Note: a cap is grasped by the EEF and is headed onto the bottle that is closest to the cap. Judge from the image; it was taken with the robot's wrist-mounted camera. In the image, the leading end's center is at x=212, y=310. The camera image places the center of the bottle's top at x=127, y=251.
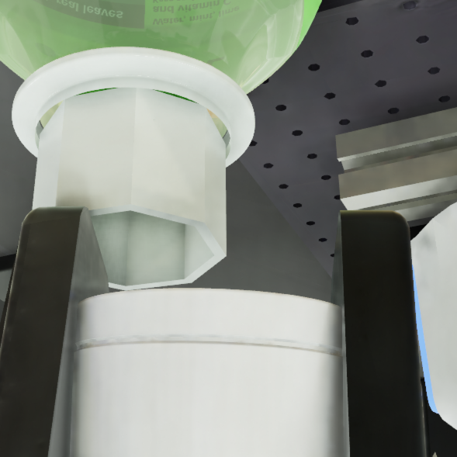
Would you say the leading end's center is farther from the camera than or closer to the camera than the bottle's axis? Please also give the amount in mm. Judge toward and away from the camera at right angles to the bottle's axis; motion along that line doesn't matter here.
10.8 mm closer
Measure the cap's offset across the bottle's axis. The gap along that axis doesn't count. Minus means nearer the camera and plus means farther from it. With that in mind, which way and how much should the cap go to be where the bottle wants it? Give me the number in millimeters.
+10.8 mm
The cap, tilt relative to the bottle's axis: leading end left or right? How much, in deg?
1 deg right
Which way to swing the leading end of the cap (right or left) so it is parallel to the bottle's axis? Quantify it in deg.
1 deg left
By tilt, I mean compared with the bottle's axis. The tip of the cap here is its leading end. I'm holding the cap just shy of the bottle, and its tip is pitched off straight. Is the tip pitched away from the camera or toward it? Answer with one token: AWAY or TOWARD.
TOWARD
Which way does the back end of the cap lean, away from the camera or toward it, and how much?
Away from the camera, 13 degrees.
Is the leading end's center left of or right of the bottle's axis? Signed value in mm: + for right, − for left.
10.1
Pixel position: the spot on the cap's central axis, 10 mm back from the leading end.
x=210, y=403
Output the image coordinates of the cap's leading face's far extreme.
x=206, y=330
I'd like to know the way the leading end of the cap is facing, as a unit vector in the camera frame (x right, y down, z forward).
[0.03, -0.96, 0.27]
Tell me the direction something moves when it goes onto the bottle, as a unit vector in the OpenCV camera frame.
[0.01, -0.88, 0.47]
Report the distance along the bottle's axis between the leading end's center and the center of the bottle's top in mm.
12.1 mm
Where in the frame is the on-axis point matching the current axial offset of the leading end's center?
x=123, y=342
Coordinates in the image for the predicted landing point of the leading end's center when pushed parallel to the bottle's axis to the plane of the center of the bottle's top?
x=212, y=213
